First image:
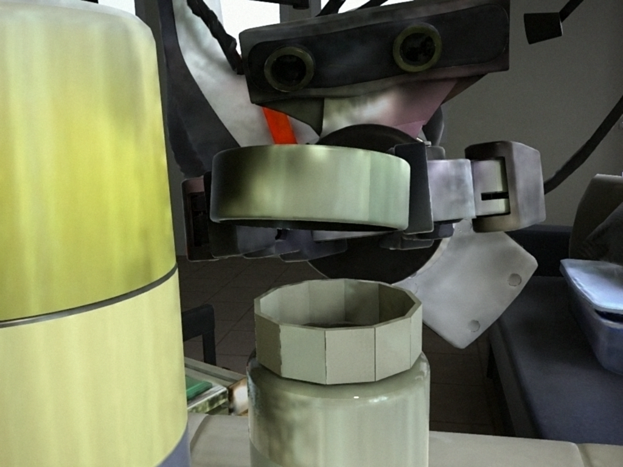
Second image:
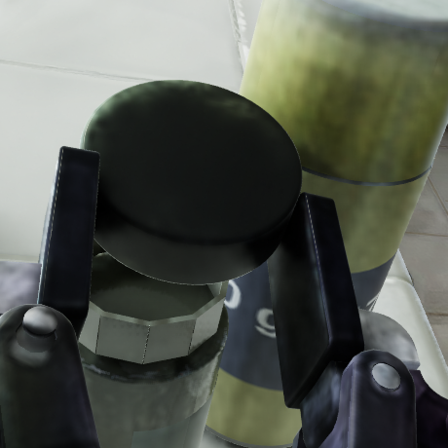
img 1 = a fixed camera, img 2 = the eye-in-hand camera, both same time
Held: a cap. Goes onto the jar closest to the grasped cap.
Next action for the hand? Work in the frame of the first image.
Swing the cap's tail end 3.8° to the left and 13.6° toward the viewer, pivoting on its lower end. Shift the cap 5.8 mm to the right. Then push it straight on.

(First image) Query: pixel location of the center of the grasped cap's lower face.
[308, 226]

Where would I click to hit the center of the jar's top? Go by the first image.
[335, 301]

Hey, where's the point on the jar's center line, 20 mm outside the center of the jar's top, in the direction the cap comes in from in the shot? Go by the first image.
[334, 215]

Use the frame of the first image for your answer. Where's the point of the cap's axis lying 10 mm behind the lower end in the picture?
[310, 181]

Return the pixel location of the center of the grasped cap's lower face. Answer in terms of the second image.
[184, 199]

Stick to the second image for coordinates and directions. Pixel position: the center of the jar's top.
[146, 262]

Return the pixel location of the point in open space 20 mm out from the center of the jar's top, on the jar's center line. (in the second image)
[159, 190]

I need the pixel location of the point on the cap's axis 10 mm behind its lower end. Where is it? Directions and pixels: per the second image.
[191, 168]

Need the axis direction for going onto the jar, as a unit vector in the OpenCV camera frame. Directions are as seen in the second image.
[-0.23, 0.80, 0.56]

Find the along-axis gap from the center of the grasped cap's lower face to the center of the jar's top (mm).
17.6

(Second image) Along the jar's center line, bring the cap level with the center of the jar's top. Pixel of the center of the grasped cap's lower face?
[172, 262]

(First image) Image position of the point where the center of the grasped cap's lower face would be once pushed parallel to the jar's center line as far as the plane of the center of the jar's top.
[310, 301]
